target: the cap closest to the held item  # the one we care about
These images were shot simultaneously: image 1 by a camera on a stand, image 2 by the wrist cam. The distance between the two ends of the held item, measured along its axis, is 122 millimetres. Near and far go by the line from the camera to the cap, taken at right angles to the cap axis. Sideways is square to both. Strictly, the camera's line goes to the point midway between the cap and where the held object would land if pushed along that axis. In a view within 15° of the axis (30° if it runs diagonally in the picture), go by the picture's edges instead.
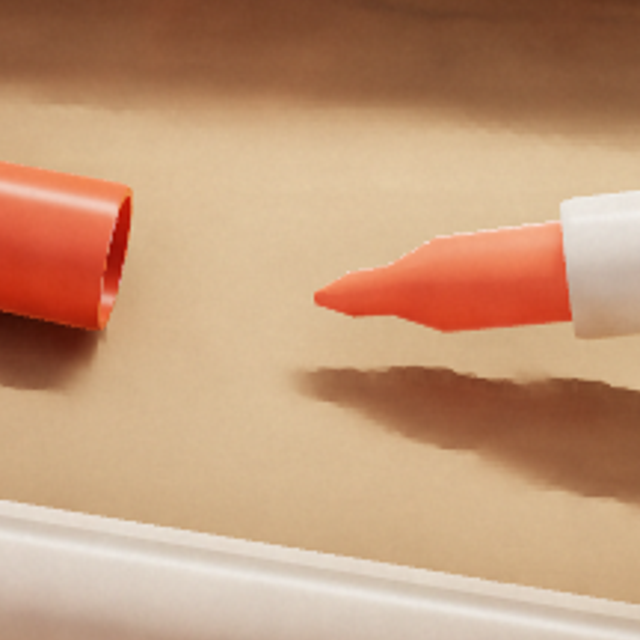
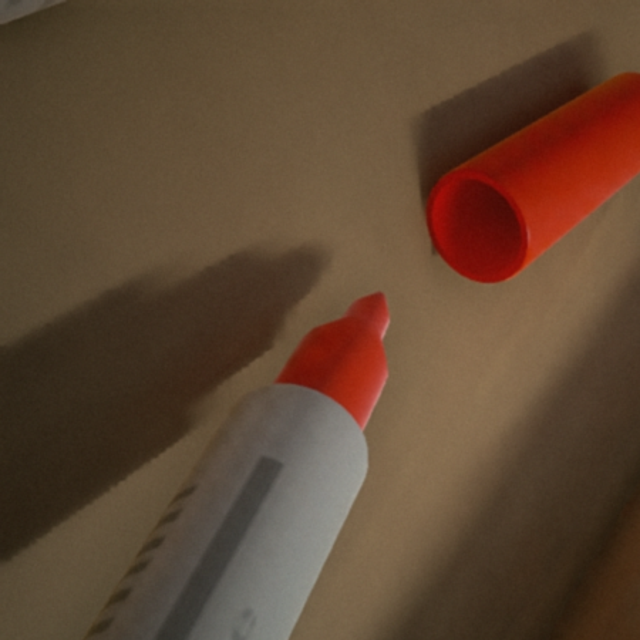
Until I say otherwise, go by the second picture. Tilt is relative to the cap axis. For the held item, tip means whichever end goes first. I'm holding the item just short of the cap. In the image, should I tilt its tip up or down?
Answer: Down

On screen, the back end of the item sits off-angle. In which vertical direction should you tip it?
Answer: Up

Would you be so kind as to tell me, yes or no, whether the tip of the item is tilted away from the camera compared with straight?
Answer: Yes

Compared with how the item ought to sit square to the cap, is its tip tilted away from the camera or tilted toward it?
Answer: Away from the camera
